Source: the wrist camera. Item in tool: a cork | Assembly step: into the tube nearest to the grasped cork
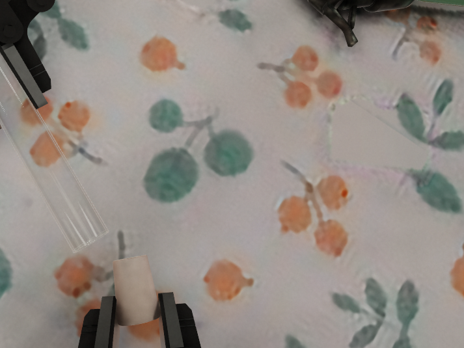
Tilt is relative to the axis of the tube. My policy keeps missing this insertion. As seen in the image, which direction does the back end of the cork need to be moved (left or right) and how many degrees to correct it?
Right, 22.0 degrees
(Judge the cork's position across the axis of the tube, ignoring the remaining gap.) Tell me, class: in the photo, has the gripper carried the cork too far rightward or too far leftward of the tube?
It has carried it too far rightward.
